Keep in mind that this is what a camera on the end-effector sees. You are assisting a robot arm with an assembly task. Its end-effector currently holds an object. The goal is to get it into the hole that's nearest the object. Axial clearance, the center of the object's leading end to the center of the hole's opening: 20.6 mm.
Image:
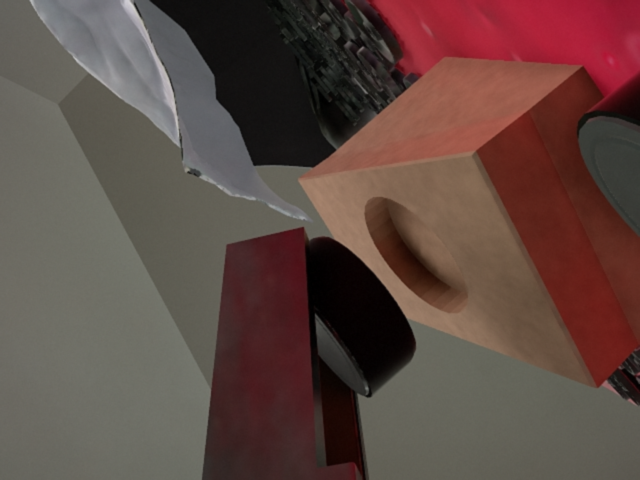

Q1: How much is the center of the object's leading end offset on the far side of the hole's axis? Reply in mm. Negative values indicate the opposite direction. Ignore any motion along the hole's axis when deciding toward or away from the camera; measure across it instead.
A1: -13.0
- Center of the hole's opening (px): (412,256)
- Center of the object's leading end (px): (363,296)
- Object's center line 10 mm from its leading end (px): (329,323)
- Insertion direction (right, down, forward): [0.77, -0.58, 0.27]
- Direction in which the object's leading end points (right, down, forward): [0.77, -0.58, 0.27]
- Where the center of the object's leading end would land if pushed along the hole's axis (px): (429,242)
